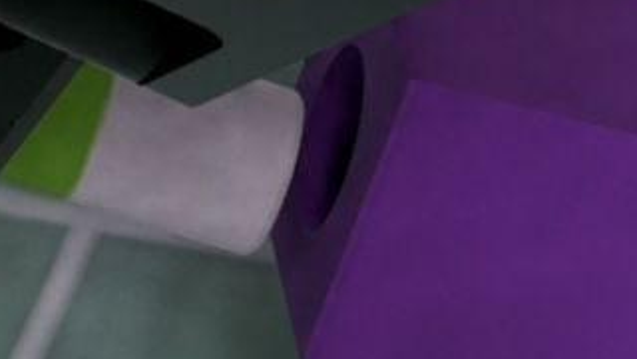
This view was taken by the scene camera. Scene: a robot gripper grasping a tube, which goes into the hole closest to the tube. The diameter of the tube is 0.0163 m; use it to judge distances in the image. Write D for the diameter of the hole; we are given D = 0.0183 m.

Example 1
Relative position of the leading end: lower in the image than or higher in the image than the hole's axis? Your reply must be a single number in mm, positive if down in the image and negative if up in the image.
4.5

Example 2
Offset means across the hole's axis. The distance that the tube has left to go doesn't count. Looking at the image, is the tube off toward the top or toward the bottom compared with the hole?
It's off toward the bottom of the image.

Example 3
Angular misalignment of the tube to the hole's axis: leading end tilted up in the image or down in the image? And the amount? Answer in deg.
3.8 degrees down

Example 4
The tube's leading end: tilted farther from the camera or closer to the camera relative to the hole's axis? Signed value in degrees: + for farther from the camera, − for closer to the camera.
-3.0

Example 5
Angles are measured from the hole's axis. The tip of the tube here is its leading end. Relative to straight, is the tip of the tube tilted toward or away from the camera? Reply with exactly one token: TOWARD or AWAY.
TOWARD

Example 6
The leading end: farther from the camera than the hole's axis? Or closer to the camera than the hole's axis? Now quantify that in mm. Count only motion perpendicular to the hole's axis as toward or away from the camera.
4.5 mm farther

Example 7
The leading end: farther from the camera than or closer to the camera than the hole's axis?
farther
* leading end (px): (276, 174)
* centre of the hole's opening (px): (329, 138)
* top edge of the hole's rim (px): (352, 43)
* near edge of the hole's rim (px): (355, 144)
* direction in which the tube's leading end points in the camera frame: [0.93, 0.29, 0.23]
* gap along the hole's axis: 3.0 mm
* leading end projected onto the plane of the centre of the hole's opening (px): (306, 181)
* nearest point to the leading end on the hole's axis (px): (299, 131)
